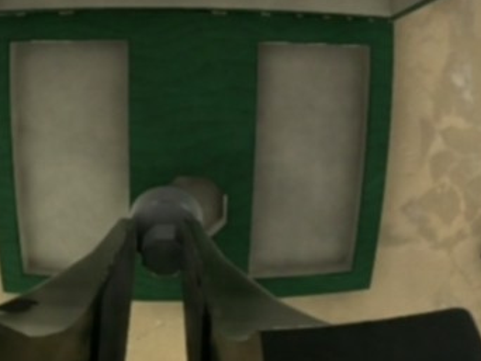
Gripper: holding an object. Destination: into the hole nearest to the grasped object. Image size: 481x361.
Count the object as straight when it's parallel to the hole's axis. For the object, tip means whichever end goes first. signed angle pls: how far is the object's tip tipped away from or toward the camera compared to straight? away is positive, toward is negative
-7°
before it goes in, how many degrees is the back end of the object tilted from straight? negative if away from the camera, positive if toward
-7°
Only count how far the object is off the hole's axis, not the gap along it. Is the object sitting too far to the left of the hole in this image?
Yes
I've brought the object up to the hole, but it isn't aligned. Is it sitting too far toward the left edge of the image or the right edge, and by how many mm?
The left edge, 10 mm
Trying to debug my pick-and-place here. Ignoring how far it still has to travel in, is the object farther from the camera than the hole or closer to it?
Closer
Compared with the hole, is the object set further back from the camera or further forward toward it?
Further forward
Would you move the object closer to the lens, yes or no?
No
